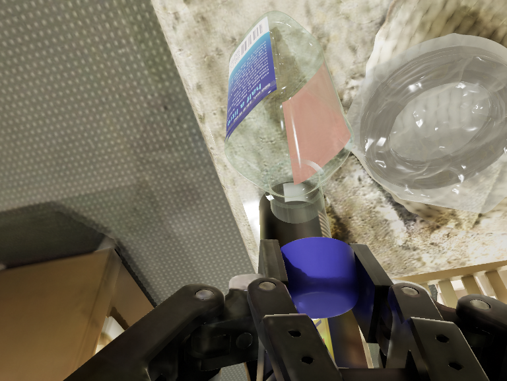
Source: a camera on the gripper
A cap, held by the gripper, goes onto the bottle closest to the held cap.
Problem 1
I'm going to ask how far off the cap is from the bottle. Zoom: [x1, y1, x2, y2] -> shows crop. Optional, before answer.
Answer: [160, 100, 410, 350]
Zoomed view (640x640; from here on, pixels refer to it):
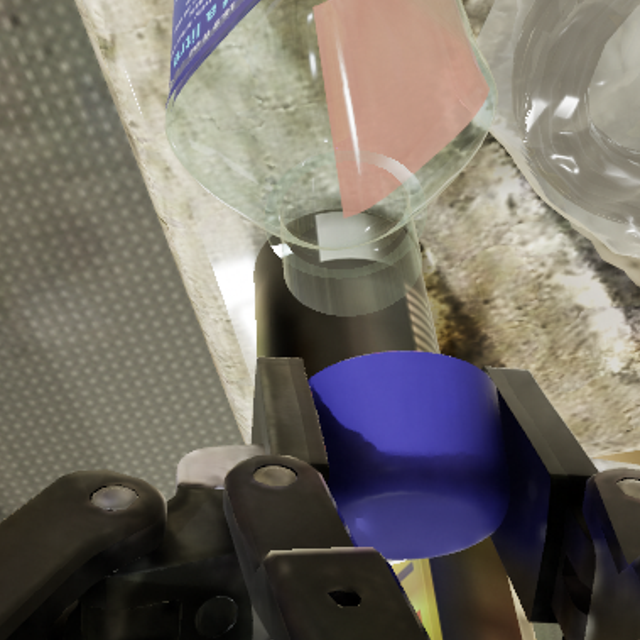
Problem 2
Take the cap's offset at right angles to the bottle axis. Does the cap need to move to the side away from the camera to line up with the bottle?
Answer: Yes
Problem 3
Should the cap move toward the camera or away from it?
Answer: away
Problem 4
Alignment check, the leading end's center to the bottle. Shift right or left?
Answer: Left
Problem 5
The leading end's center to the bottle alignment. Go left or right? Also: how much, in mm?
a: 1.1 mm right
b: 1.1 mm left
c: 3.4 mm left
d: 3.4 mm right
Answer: c
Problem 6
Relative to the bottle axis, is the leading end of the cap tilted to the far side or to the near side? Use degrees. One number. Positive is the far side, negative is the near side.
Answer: -10
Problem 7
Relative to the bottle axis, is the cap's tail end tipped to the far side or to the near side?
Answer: Far side
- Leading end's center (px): [394, 403]
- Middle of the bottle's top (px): [352, 267]
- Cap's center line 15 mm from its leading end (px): [403, 495]
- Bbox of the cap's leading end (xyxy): [292, 348, 497, 451]
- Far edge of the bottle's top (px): [360, 315]
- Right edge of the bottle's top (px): [422, 257]
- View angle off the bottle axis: 44°
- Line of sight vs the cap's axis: 61°
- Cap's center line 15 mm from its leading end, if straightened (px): [408, 485]
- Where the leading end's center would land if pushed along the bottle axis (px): [367, 241]
